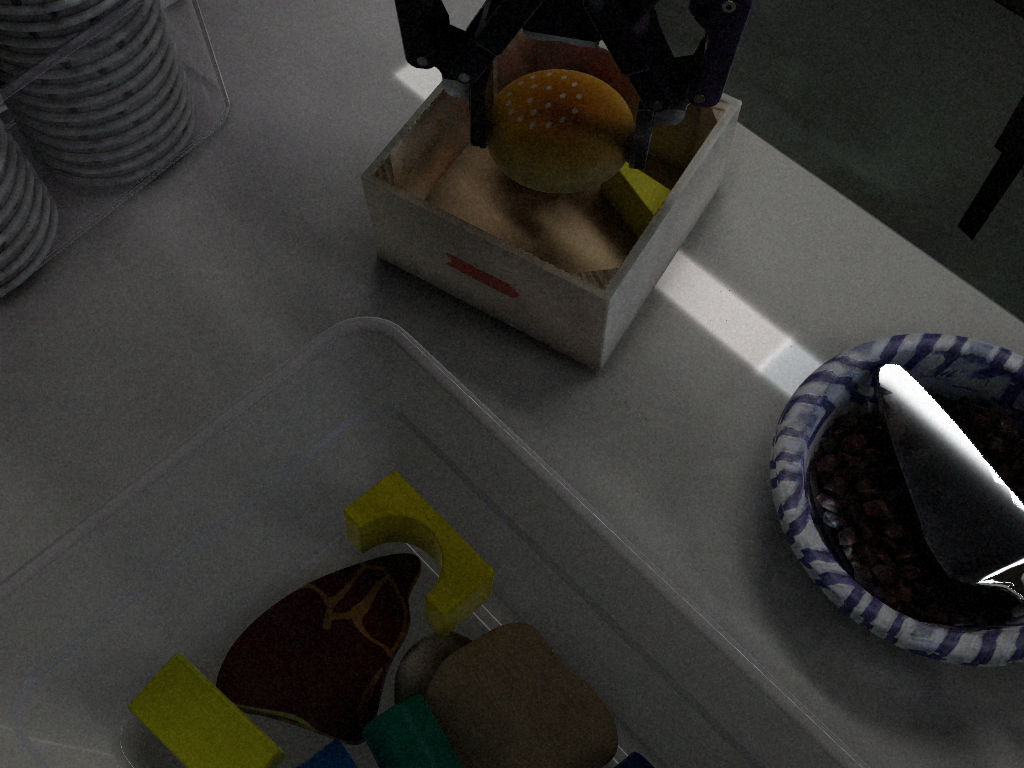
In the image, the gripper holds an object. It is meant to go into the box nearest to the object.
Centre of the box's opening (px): (554, 138)
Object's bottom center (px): (559, 137)
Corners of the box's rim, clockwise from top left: (511, 7), (730, 103), (603, 290), (371, 174)
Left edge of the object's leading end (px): (486, 134)
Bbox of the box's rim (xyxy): [371, 7, 730, 290]
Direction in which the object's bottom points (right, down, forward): [0.00, 0.49, 0.87]
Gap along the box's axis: 6.1 mm
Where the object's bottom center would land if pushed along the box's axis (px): (558, 146)
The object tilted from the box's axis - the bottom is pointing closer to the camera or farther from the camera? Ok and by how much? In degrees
1.2° closer
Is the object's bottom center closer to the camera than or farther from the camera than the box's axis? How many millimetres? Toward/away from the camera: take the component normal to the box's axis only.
4.6 mm closer
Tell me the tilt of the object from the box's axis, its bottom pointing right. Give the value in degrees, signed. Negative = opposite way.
-0.3
